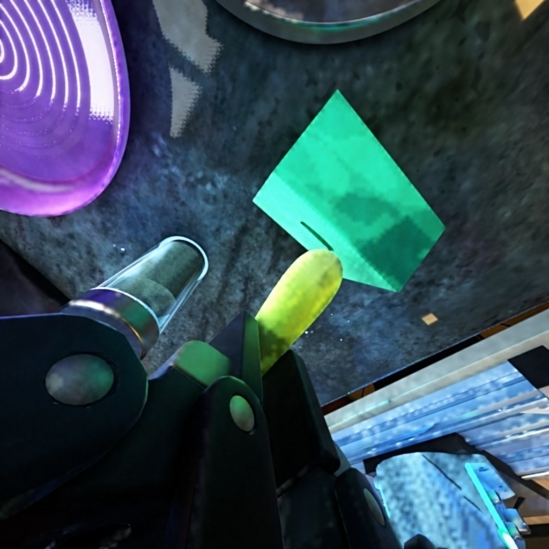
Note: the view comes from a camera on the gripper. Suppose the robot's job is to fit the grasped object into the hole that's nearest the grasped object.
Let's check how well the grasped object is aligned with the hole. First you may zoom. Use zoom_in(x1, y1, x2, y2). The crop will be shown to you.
zoom_in(240, 160, 470, 390)
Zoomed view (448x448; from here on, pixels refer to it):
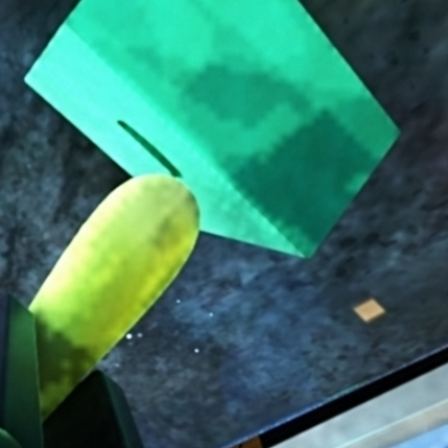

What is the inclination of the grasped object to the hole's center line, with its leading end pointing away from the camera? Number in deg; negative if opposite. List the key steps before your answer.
If it were straight, the grasped object would be seen about 73° from end-on
It's seen about 67° from end-on
Its rear end leans 73 - 67 = 6° toward the camera, so its leading end points away from the camera
Final answer: 6

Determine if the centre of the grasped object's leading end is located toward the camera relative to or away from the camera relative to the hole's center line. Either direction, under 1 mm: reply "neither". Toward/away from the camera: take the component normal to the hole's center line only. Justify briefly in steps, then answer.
Leading end at (182, 186), hole at (152, 150)
Gap along the axis ≈ 8.1 mm
Pushed straight in, it lands at (205, 155)
Its miss has a component of 26.4 px toward the camera
Scale that way ≈ 1.54 px/mm
Offset = 26.4 / 1.54 = 17.1 mm
Final answer: Toward

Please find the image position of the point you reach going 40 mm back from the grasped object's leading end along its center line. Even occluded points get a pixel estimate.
(64, 346)

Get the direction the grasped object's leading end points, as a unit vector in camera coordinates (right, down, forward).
[0.61, -0.78, 0.15]

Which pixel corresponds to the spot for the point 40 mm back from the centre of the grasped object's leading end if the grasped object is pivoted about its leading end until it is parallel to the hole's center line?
(65, 342)
